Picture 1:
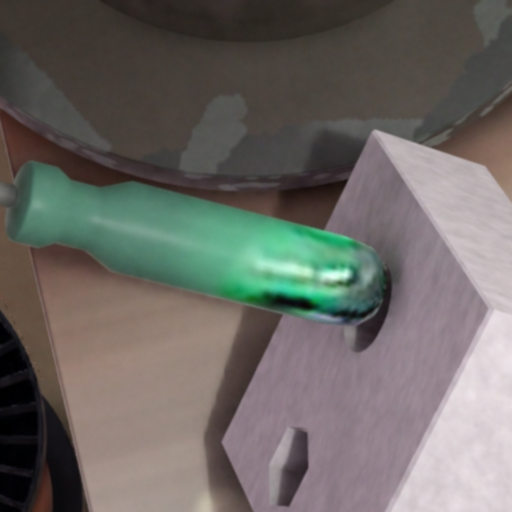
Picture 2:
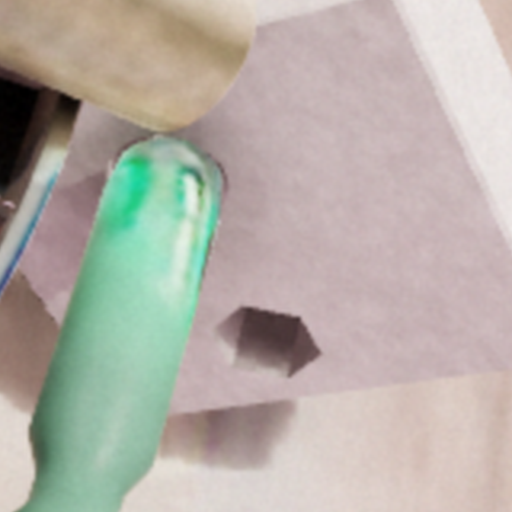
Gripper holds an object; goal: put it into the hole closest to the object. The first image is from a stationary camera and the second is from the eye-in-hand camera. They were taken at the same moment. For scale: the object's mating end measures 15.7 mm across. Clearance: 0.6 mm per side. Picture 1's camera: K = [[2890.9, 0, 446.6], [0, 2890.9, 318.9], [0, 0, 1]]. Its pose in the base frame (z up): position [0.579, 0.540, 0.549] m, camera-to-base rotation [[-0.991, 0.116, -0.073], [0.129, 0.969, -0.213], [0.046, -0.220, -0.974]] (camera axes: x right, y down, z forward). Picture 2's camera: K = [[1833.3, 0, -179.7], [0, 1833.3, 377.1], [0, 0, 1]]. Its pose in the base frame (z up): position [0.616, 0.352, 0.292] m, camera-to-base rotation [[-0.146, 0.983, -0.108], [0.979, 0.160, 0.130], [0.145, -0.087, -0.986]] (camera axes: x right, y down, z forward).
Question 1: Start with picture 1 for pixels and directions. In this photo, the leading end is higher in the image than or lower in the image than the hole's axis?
Higher
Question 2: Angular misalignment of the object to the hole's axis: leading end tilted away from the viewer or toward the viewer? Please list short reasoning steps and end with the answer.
If it were straight, the object would be seen about 65° from end-on
It's seen about 68° from end-on
Its tail end leans 68 - 65 = 3° away from the viewer, so its leading end points toward the viewer
So: Toward
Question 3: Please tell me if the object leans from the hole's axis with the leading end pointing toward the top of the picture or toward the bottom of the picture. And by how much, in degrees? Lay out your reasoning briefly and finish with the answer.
Leading end at (374, 290)
50 mm back along its center line: (106, 223)
If it were straight, that would be at (115, 211)
The difference has a component of 14.2 px toward the bottom of the picture
At about 5.97 px/mm, that's 14.2 / 5.97 = 2.4 mm
Its tail end leans asin(2.4 / 50) = 3° that way, so its leading end points toward the top of the picture
So: 3 degrees up
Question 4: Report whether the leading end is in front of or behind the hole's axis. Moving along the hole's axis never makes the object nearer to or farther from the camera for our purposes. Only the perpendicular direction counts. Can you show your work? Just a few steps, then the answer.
Picture 1: leading end at (374, 290), hole at (367, 306)
Picture 2: leading end at (174, 161), hole at (167, 181)
Let g be the gap along the axis, d the offset away from picture 1's camera, and s the offset downward in picture 1
s ≈ -3.1 mm
In picture 1 it looks -0.4 mm out along the axis: 0.9 g + 0.43 d = -0.4
In picture 2 it looks 0.1 mm across the axis (right is positive): -0.52 d + 0.85 s = 0.1
Solving: g = 2.1 mm, d = -5.3 mm
So: In front
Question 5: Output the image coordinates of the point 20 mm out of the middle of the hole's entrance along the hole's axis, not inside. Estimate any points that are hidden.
(267, 276)
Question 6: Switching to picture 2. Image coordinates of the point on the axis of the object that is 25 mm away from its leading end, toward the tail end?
(132, 305)
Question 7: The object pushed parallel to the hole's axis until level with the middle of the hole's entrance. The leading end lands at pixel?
(177, 151)
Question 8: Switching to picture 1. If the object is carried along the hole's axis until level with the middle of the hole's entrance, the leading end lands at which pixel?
(385, 293)
